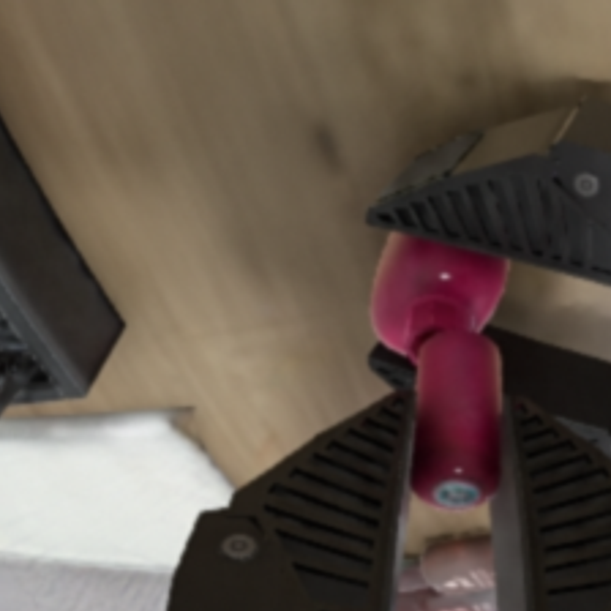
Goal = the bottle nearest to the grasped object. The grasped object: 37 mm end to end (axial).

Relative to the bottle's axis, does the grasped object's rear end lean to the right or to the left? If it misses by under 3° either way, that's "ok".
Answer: ok
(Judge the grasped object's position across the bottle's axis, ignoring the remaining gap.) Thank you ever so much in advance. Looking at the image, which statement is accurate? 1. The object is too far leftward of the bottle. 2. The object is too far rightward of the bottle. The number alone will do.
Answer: 2
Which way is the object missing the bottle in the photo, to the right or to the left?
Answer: It's missing it to the right.
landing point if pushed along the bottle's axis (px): x=459, y=352
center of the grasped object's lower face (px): x=459, y=357
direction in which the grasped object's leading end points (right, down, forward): [0.10, -0.56, 0.82]
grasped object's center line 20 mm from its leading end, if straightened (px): x=456, y=425
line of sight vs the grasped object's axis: 44.9°
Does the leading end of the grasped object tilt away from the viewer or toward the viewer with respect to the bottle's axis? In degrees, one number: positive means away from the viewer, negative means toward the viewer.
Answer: -1.0
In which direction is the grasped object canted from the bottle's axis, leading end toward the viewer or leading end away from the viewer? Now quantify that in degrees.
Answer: 1.0° toward
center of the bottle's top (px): x=433, y=348
